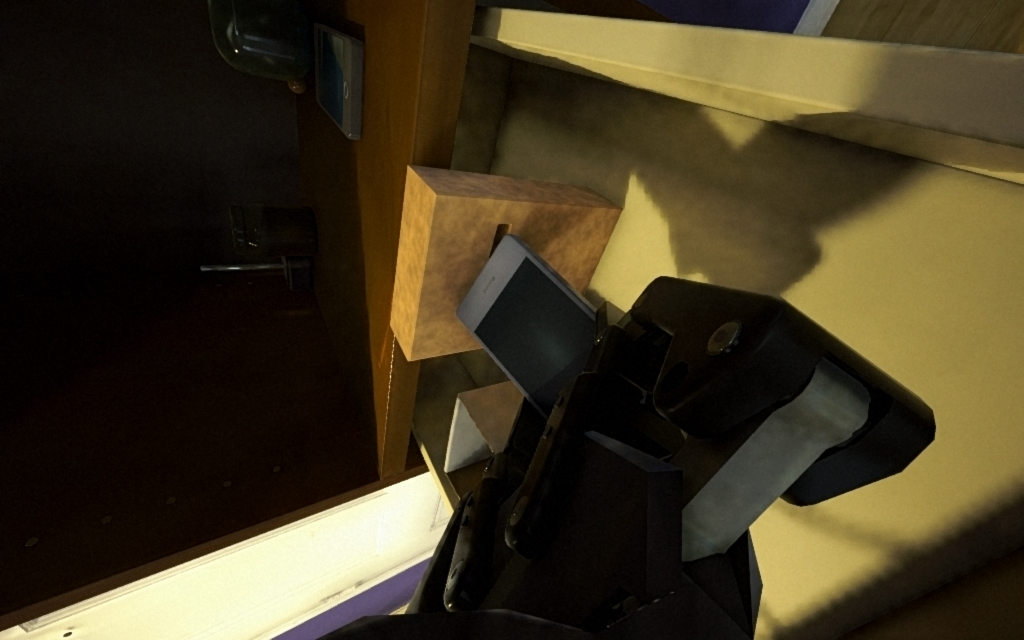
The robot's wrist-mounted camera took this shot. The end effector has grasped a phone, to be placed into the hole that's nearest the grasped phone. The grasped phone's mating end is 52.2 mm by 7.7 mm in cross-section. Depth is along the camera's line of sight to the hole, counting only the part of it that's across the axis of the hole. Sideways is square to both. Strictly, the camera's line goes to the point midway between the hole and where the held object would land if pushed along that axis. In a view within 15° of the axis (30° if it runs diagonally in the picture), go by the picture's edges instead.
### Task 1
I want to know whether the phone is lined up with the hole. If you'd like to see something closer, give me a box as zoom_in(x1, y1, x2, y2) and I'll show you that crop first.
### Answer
zoom_in(370, 120, 660, 410)
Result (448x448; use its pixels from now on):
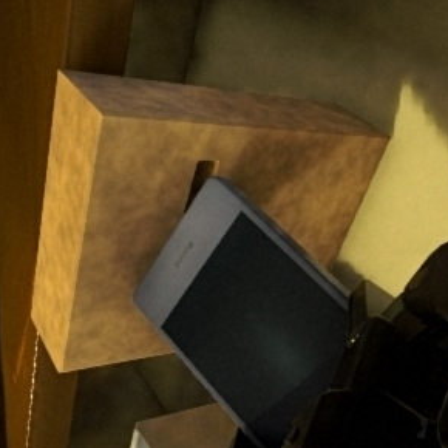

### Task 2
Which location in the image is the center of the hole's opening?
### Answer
(189, 233)

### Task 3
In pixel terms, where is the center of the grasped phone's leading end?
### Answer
(174, 238)

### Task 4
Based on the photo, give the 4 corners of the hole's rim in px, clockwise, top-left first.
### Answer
(197, 160), (220, 161), (181, 294), (161, 296)

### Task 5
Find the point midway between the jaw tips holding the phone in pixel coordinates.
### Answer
(321, 376)

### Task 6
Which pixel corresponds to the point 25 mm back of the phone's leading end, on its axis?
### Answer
(224, 289)

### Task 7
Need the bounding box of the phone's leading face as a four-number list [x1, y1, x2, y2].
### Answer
[128, 172, 223, 296]

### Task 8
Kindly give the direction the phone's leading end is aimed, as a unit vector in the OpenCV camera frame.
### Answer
[-0.64, -0.68, 0.35]

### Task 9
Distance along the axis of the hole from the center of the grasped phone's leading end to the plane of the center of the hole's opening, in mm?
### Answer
5 mm

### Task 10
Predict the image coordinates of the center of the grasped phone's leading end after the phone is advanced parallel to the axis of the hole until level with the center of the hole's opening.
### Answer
(166, 229)

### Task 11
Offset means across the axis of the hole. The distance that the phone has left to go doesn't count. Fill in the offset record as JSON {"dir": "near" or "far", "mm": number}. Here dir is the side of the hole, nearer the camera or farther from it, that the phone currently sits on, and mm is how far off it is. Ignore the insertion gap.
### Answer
{"dir": "near", "mm": 8}

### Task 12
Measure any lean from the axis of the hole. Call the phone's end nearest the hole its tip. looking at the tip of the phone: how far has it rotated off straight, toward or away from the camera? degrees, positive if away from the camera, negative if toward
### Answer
-17.7°

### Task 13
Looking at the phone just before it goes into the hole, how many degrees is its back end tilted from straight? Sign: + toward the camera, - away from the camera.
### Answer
-17.7°

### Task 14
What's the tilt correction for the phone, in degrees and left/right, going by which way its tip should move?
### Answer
2.3° right

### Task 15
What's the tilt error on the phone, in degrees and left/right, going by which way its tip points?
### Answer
2.3° left

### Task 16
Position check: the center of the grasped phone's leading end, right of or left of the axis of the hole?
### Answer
left

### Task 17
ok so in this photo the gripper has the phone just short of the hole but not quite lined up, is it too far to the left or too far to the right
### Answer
too far to the left

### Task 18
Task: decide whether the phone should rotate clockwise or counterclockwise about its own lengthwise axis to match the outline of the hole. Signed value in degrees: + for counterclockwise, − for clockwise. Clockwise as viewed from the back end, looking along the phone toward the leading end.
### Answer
17.0

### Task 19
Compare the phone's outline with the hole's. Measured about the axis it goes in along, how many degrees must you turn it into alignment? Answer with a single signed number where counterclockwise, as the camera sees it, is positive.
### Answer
+17.0 degrees

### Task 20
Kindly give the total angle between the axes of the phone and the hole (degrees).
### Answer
17.8 degrees
